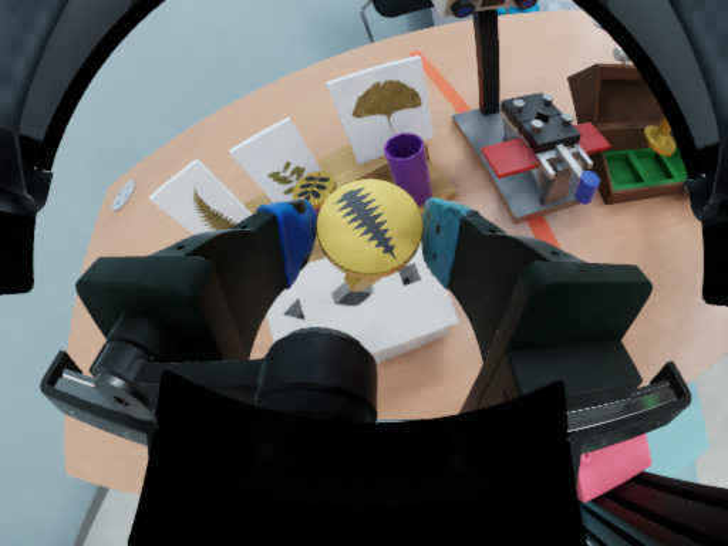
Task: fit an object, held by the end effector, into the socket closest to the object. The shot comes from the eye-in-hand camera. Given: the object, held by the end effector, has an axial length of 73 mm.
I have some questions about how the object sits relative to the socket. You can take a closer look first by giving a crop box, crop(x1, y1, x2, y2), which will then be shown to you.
crop(300, 180, 450, 330)
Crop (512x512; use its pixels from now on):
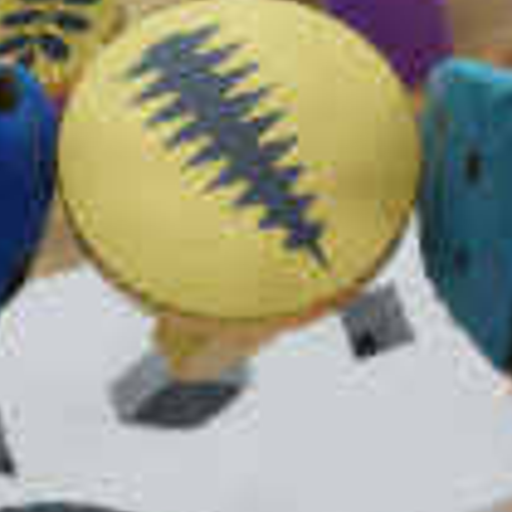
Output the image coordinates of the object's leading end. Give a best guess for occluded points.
[237, 337]
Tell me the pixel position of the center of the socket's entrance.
[181, 384]
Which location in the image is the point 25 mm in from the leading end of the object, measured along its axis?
[237, 290]
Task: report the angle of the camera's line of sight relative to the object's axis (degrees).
17
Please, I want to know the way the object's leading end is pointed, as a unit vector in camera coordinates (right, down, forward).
[0.01, 0.30, 0.95]
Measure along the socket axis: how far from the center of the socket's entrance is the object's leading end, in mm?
Hard to tell when looking along the axis: probably 30 to 53 mm. A side view would settle it.
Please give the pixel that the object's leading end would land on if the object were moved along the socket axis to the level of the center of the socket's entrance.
[234, 386]
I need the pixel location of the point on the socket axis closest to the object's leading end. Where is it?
[174, 335]
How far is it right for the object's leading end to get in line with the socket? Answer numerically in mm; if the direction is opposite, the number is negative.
-10.7
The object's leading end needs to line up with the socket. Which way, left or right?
left
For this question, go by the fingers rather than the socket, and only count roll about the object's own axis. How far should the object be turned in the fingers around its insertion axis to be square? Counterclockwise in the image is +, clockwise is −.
-33°
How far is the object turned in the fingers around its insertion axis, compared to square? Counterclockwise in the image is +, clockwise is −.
33°
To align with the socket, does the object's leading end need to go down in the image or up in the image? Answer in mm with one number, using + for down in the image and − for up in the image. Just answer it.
-0.4
